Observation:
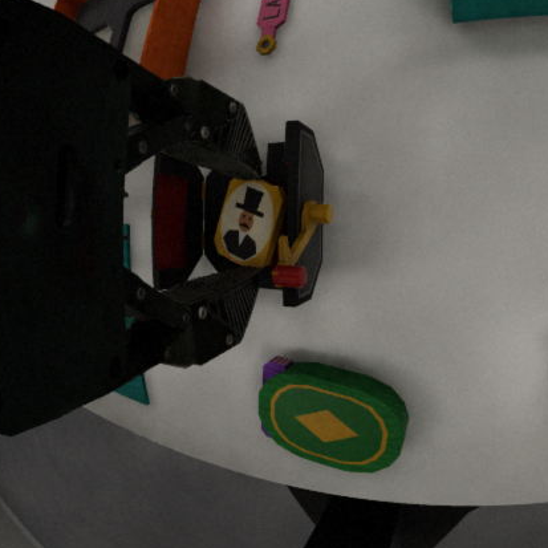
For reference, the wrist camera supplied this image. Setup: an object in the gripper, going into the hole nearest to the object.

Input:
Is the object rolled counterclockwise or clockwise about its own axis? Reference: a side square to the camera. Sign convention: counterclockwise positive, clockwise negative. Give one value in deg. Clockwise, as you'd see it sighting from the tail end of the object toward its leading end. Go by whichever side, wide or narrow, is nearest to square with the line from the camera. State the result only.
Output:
-18
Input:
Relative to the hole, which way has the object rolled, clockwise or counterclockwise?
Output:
clockwise
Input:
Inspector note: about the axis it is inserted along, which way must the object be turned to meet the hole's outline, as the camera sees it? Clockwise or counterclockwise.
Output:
counterclockwise
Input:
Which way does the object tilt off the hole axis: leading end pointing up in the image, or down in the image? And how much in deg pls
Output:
0 deg
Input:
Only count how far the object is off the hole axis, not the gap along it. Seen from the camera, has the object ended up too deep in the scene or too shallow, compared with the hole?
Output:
Too shallow
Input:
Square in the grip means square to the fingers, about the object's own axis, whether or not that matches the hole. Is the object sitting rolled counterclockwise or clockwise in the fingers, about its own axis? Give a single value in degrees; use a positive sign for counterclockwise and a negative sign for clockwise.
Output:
-19
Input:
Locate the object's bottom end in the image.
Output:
x=252, y=221
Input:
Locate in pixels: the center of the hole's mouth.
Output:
x=252, y=222
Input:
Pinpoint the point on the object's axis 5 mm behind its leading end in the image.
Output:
x=247, y=221
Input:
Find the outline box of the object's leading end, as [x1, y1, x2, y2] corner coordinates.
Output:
[218, 172, 292, 273]
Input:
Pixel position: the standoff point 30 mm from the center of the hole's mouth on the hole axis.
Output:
x=222, y=221
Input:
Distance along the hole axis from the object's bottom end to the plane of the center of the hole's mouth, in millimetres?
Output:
3.5 mm
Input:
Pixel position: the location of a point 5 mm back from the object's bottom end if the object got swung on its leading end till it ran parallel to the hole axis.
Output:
x=247, y=221
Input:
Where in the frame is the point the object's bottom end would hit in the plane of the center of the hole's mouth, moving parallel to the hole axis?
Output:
x=255, y=221
